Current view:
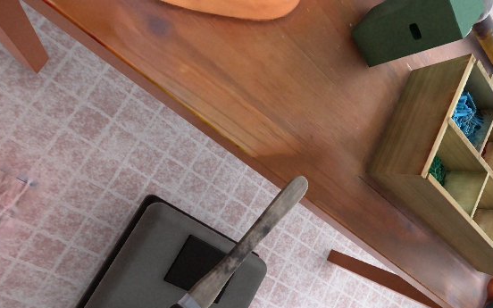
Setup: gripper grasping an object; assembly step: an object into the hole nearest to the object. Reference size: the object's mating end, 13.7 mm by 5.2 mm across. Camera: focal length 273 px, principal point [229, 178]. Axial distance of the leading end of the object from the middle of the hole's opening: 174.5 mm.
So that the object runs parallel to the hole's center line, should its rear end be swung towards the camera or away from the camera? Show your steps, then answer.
If it were straight, the object would be seen about 66° from end-on
It's seen about 52° from end-on
Its rear end leans 66 - 52 = 14° towards the camera, so its leading end points away from the camera
Answer: away
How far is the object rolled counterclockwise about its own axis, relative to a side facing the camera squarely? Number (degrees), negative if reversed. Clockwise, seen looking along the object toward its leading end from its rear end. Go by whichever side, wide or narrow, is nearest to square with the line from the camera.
-28
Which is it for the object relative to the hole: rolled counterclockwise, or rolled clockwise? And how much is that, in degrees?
6° counterclockwise
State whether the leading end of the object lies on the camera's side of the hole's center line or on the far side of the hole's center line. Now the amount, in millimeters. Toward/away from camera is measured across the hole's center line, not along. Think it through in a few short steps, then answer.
Leading end at [304, 179], hole at [415, 31]
Gap along the axis ≈ 174.5 mm
Pushed straight in, it lands at [424, 27]
Its miss has a component of 8.1 px towards the camera
Scale that way ≈ 1.26 px/mm
Offset = 8.1 / 1.26 = 6.4 mm
Answer: 6.4 mm to the camera's side
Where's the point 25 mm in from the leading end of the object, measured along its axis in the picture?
[283, 203]
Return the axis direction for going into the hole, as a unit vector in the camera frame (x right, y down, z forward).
[0.64, -0.73, 0.25]
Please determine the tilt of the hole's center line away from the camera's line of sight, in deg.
36
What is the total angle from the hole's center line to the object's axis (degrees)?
14
